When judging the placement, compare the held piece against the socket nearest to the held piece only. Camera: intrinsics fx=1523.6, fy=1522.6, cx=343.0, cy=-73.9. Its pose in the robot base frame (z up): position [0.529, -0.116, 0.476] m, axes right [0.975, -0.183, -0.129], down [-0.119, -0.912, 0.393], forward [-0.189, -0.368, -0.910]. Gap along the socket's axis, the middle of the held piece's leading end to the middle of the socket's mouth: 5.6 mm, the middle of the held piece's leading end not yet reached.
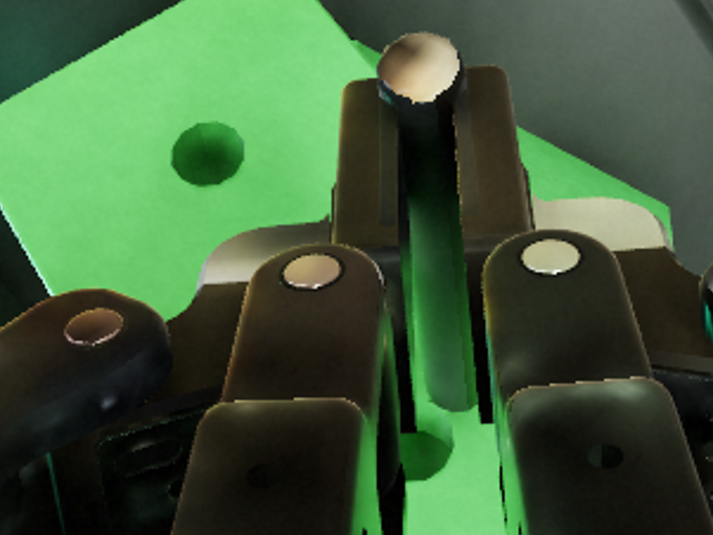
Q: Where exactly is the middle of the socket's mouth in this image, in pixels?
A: (410, 438)

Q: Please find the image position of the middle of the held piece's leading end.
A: (456, 386)

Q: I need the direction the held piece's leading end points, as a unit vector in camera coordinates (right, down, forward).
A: [0.11, 0.62, 0.77]

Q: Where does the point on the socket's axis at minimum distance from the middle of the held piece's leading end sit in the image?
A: (408, 424)

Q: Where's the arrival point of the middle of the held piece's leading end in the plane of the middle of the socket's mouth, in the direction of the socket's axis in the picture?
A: (457, 400)

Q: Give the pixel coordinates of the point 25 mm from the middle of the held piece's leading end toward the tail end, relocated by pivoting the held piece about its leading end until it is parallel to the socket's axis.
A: (449, 314)

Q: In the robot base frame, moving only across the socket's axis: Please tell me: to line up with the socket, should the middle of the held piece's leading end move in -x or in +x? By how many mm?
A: 7.3 mm -x

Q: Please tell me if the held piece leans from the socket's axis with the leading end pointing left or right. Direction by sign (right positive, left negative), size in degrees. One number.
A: 1

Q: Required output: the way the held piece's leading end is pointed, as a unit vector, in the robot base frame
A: [-0.12, -0.87, -0.47]

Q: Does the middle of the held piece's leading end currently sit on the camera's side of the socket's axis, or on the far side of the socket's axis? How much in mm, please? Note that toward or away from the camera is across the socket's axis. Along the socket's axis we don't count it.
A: 5.0 mm to the far side

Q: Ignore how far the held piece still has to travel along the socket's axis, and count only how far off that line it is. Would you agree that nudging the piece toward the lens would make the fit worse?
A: No

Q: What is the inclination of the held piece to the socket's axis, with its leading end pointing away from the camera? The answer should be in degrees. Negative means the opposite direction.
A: 1

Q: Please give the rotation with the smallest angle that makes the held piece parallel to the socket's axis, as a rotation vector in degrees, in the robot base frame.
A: [-1, 0, 0]

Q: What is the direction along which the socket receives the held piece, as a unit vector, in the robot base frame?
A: [-0.13, -0.88, -0.46]
